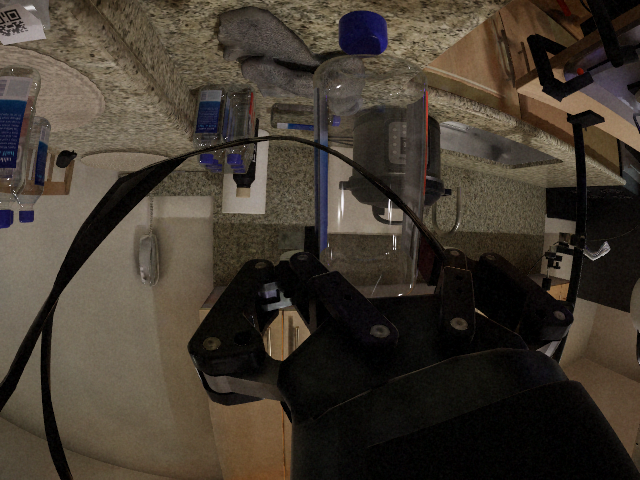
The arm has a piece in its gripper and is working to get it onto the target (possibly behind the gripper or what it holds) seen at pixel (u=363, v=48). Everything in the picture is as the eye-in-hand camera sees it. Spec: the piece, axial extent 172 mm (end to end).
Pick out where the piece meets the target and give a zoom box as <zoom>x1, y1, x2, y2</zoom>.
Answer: <zoom>210, 20, 480, 290</zoom>
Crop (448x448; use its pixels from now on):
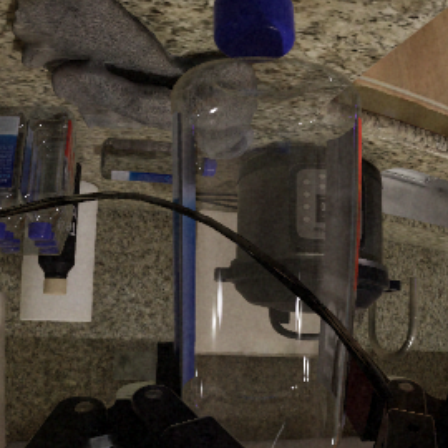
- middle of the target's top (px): [254, 46]
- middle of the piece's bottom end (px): [263, 77]
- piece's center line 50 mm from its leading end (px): [264, 215]
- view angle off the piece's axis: 73°
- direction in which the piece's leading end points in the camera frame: [-0.01, -0.95, -0.32]
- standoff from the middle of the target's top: 0.0186 m
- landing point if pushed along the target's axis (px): [262, 36]
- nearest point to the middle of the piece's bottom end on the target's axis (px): [255, 87]
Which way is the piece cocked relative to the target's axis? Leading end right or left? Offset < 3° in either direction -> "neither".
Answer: neither
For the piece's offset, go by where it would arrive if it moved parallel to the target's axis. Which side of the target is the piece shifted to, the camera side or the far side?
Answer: The camera side, 7.3 mm.
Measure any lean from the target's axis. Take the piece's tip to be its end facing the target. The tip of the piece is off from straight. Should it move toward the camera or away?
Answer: away
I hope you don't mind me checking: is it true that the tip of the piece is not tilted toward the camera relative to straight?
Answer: No
